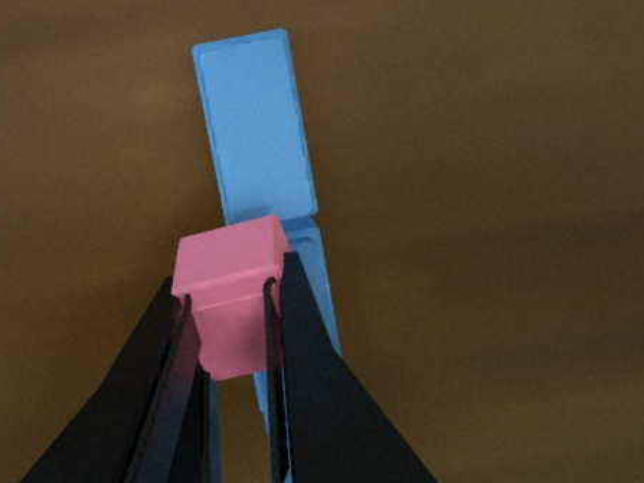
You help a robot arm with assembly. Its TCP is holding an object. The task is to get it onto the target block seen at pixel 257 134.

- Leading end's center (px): [243, 265]
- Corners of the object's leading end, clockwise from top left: [177, 238], [277, 212], [306, 291], [212, 313]
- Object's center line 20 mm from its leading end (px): [240, 336]
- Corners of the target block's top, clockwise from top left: [197, 50], [283, 34], [315, 214], [232, 230]
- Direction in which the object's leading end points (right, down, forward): [0.03, -0.52, 0.85]

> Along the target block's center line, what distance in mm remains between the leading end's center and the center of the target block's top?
Can't tell exactly when looking along the axis: probably 0 to 13 mm. A look from the side would settle it.
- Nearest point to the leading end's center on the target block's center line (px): [260, 140]
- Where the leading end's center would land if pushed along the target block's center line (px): [241, 252]

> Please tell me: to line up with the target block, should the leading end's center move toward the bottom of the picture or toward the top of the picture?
Up

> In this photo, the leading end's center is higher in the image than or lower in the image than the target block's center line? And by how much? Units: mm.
Lower, 25 mm

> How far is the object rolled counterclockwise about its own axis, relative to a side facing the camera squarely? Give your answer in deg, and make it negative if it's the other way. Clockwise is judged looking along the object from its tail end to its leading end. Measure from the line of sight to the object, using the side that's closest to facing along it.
20

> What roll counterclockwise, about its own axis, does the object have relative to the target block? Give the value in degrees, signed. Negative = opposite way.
8

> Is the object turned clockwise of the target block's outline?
No.

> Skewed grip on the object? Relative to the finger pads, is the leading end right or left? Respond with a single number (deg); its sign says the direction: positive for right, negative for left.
0

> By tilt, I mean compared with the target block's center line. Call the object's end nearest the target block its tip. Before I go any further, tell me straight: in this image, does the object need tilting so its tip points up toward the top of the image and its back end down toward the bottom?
No

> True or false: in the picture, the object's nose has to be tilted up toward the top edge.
False

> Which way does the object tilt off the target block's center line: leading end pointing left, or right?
Right
